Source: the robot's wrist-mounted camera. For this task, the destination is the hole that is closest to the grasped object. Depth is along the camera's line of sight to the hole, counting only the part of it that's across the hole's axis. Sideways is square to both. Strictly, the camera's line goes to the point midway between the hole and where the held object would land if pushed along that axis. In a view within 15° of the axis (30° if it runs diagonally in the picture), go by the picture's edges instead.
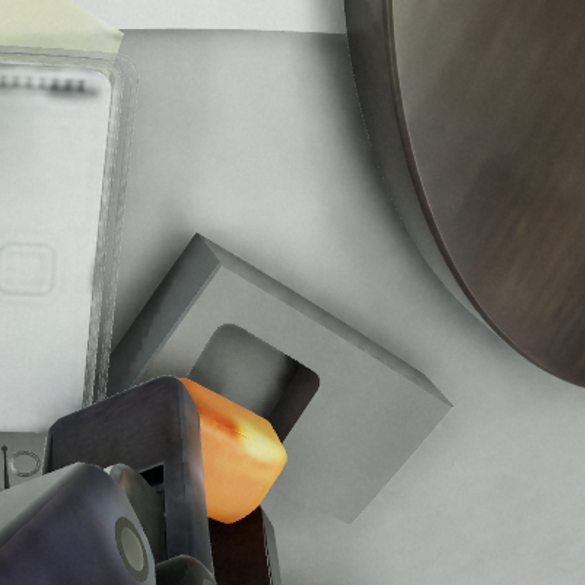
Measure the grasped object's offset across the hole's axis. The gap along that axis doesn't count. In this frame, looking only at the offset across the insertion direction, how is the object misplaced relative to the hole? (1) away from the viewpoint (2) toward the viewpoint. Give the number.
1

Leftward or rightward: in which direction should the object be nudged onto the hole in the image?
Rightward

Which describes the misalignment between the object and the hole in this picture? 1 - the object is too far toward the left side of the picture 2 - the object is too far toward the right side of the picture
1
